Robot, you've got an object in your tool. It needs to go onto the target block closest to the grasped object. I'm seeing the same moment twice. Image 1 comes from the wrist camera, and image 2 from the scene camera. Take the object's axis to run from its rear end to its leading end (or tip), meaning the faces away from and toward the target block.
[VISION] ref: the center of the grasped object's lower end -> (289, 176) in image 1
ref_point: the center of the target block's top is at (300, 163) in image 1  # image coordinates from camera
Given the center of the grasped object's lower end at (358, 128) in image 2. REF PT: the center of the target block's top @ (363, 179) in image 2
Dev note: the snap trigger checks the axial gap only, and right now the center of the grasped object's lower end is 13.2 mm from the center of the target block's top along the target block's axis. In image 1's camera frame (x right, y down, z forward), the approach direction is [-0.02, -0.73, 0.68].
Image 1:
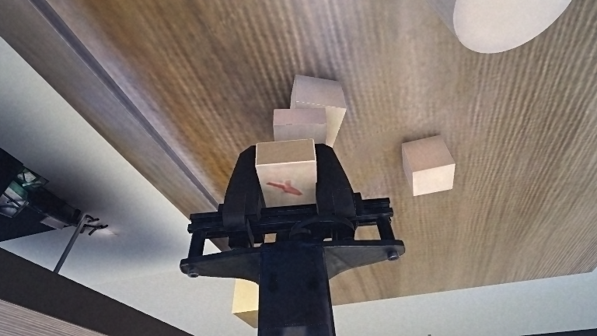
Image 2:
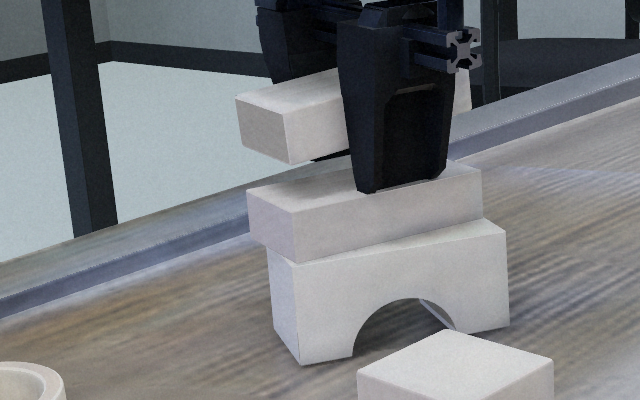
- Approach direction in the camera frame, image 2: [0.08, 0.96, 0.27]
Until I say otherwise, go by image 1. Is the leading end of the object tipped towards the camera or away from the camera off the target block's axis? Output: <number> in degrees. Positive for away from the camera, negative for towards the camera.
-4
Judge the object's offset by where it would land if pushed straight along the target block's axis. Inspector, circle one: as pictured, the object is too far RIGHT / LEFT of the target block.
Left
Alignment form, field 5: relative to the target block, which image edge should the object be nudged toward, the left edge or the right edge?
Right edge
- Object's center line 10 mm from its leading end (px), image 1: (290, 191)
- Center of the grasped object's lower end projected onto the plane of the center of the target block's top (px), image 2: (361, 173)
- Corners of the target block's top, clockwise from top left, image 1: (272, 124), (328, 123), (322, 193), (278, 194)
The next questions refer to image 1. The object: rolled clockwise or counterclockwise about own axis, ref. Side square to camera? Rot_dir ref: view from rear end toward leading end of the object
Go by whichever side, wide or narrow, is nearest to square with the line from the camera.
Counterclockwise
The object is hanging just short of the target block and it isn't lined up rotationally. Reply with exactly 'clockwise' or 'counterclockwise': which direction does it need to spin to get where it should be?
clockwise
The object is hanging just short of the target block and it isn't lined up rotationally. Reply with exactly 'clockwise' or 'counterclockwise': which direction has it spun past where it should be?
counterclockwise
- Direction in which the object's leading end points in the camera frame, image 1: [-0.06, -0.78, 0.62]
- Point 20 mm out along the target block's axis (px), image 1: (301, 189)
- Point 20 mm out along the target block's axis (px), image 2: (359, 110)
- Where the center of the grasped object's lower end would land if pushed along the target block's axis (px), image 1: (289, 160)
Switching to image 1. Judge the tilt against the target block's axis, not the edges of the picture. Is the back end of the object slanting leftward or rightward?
It slants rightward.
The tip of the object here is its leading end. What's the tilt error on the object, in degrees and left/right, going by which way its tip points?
2° left
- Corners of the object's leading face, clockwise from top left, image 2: (241, 146), (415, 95), (473, 110), (291, 167)
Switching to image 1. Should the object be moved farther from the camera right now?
Yes
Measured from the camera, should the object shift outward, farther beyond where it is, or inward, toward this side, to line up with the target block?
Outward
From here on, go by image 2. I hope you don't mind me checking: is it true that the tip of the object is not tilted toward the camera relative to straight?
Yes
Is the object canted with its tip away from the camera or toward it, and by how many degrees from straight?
Tip away from the camera, 4°
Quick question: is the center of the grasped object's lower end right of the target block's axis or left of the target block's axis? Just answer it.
Left
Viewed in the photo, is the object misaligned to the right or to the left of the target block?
Left
